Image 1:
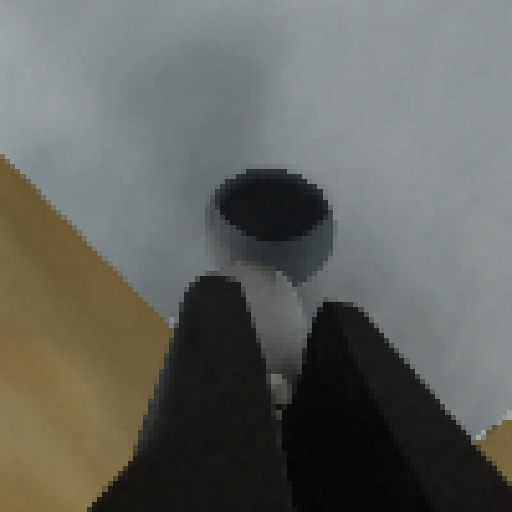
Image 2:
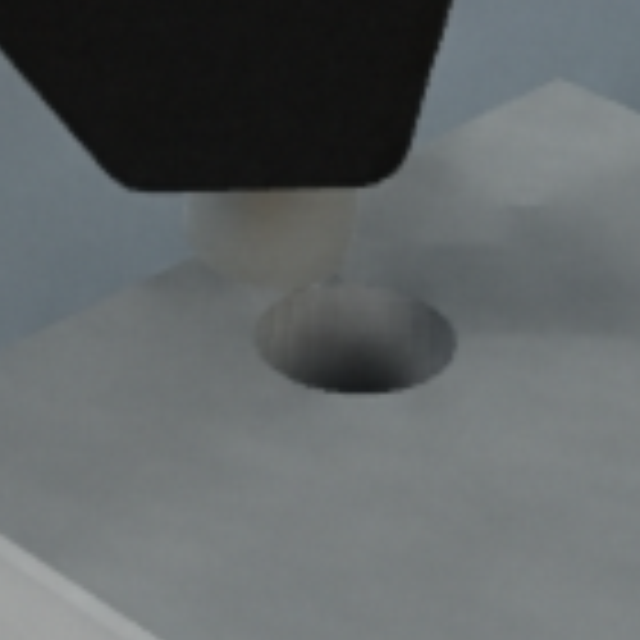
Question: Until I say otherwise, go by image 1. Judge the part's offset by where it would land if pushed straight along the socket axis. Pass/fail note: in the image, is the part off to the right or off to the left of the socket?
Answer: Off to the left
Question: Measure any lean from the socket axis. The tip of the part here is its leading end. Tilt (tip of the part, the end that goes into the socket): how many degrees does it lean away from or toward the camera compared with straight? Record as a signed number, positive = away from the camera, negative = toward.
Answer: 8.2°
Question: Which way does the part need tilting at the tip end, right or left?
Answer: Right
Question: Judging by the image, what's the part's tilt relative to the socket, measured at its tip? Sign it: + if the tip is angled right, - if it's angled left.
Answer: -10.8°
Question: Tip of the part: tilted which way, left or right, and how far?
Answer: 10.8° to the left
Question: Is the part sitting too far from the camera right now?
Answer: Yes
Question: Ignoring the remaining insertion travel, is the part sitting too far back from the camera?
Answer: Yes.
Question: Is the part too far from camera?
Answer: Yes
